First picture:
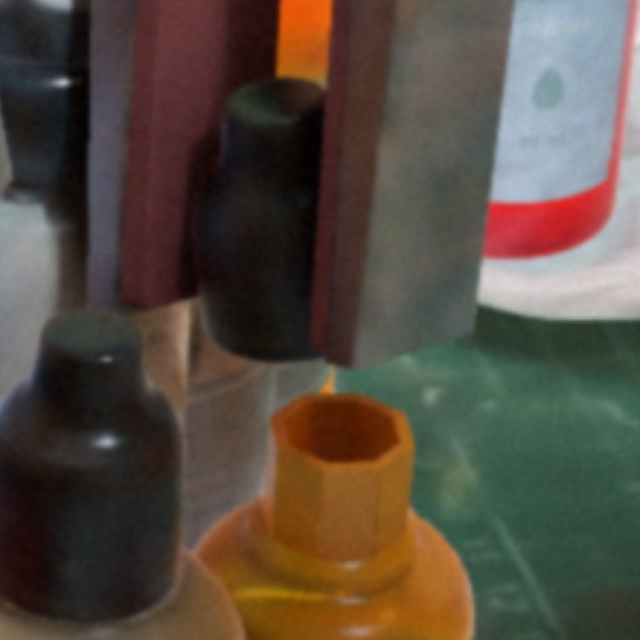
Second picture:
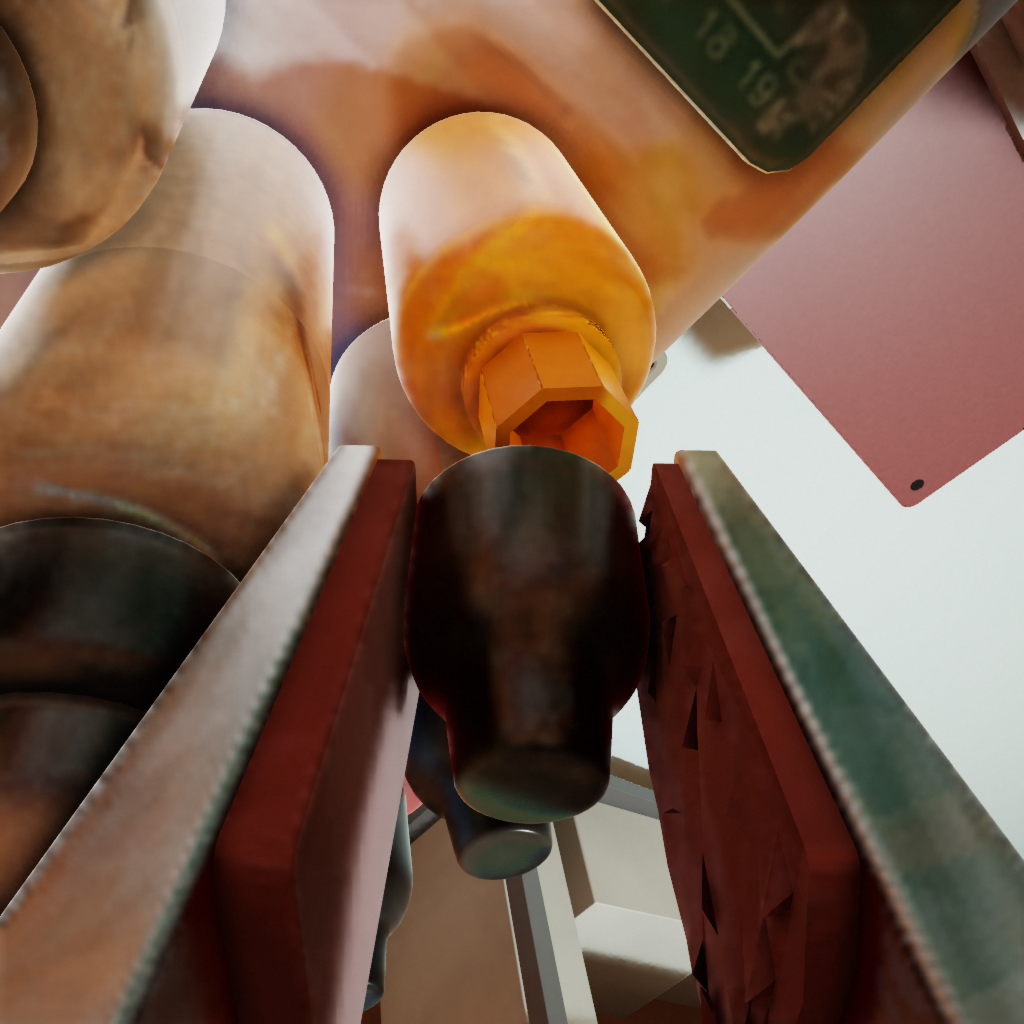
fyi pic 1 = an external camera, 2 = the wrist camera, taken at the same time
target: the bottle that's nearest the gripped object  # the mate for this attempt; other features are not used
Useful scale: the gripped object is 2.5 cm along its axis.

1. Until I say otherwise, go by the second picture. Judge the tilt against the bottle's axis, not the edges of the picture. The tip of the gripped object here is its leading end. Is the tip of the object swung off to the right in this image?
Yes.
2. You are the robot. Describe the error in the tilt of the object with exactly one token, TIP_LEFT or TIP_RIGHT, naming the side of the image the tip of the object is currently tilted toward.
TIP_RIGHT
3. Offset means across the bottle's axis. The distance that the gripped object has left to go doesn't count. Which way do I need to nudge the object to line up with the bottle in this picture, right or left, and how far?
Right, 5.9 mm
